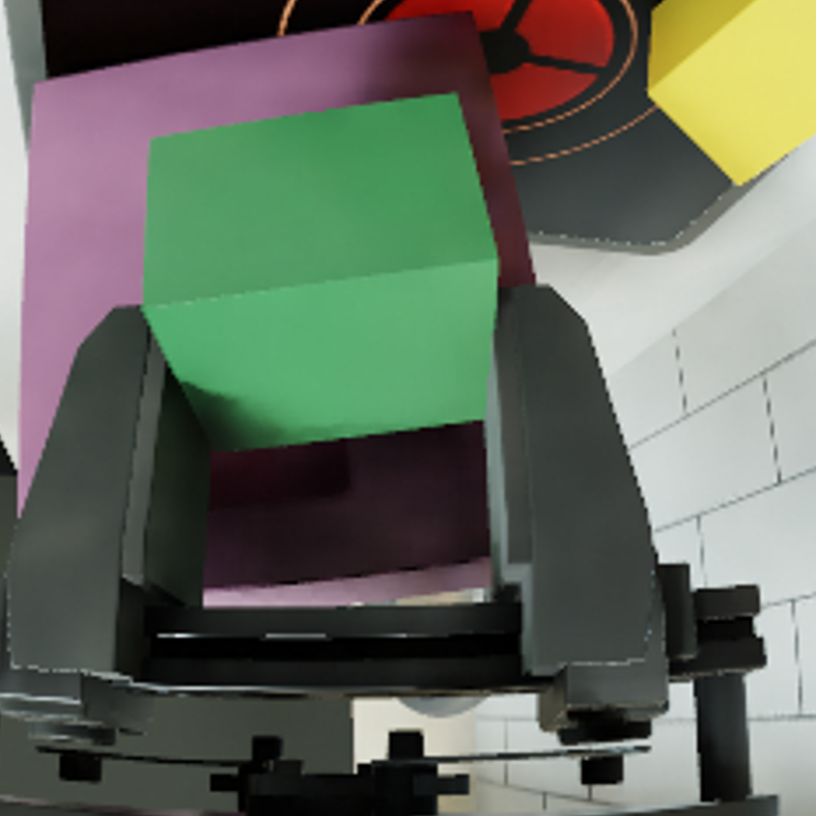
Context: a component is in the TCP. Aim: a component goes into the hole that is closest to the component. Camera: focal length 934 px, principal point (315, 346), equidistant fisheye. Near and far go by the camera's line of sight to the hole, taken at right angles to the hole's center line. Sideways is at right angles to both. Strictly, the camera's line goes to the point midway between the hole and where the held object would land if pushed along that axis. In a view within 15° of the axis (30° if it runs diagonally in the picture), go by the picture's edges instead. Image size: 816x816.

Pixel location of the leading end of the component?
(342, 357)
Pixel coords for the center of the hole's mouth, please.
(211, 418)
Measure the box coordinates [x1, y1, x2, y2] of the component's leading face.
[212, 268, 488, 453]
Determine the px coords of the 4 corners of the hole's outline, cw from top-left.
(86, 349), (332, 314), (352, 493), (89, 522)
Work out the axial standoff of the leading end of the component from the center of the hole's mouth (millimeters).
15.5
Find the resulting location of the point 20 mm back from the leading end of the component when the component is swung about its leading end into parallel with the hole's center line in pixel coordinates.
(327, 301)
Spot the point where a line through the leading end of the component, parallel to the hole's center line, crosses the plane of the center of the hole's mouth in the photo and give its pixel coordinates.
(351, 391)
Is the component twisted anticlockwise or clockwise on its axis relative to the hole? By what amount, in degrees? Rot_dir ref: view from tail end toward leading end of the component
0°
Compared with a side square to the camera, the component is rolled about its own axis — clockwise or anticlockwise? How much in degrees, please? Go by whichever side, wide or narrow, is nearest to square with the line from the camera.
4° clockwise
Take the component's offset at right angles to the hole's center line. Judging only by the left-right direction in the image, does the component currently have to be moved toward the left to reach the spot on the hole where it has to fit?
Yes
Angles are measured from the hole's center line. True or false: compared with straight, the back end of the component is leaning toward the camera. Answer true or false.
false
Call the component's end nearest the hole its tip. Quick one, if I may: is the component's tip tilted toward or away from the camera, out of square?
Toward
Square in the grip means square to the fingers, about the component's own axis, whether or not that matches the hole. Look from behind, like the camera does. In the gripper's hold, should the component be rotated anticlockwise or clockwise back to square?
It should be rotated clockwise by 6 degrees.
